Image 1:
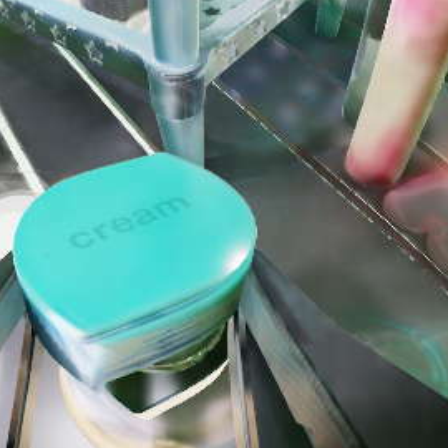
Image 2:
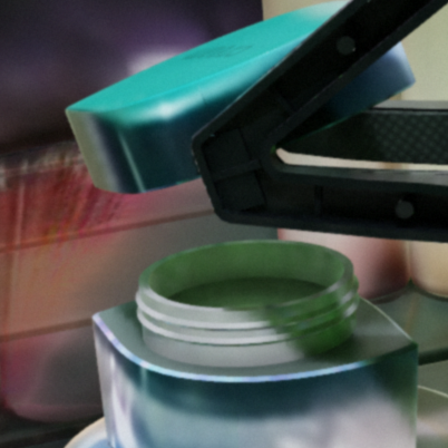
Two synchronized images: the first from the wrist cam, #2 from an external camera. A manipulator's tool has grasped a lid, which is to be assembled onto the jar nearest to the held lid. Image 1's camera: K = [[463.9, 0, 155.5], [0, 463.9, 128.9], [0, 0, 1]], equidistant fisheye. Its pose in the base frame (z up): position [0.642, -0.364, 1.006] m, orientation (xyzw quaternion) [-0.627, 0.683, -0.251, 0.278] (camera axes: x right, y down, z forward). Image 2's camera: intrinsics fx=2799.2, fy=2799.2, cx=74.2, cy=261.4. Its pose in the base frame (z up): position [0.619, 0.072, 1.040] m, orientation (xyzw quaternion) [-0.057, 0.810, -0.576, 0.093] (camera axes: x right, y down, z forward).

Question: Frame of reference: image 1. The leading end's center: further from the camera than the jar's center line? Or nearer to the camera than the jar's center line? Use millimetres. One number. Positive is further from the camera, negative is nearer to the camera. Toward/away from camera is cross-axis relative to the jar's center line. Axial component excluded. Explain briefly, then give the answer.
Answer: Image 1: leading end at (135, 273), jar at (158, 302)
Image 2: leading end at (250, 138), jar at (245, 274)
Let g be the gap along the axis, d the offset away from image 1's camera, and s the offset to the right in image 1
s ≈ -4.2 mm
In image 1 it looks 7.0 mm out along the axis: 0.39 g + 0.92 d + 0.04 s = 7.0
In image 2 it looks 21.8 mm out along the axis: 0.94 g + 0.01 d + 0.33 s = 21.8
Solving: g = 24.7 mm, d = -2.7 mm
Answer: -2.7

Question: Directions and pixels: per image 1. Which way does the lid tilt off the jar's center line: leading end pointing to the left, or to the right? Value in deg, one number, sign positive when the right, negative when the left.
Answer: -7

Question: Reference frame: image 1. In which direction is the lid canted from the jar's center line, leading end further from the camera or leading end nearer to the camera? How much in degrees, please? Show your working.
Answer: If it were straight, the lid would be seen about 27° from end-on
It's seen about 45° from end-on
Its top leans 45 - 27 = 18° further from the camera, so its leading end points nearer to the camera
Answer: 18 degrees nearer

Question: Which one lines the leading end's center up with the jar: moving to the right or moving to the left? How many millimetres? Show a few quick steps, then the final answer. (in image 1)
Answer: Leading end at (135, 273), jar at (158, 302)
Gap along the axis ≈ 24.6 mm
Pushed straight on, it lands at (144, 313)
Its miss has a component of 16.0 px to the left
Scale that way ≈ 3.76 px/mm
Offset = 16.0 / 3.76 = 4.3 mm
Answer: 4.3 mm right
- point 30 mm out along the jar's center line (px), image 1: (150, 248)
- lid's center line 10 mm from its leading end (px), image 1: (134, 239)
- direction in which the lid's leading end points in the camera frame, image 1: [-0.01, 0.89, 0.45]
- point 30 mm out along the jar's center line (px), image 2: (233, 99)
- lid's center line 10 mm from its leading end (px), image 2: (227, 80)
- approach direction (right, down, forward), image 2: [0.08, 0.94, 0.32]
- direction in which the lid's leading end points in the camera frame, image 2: [0.38, 0.91, 0.15]
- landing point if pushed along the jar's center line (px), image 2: (260, 281)
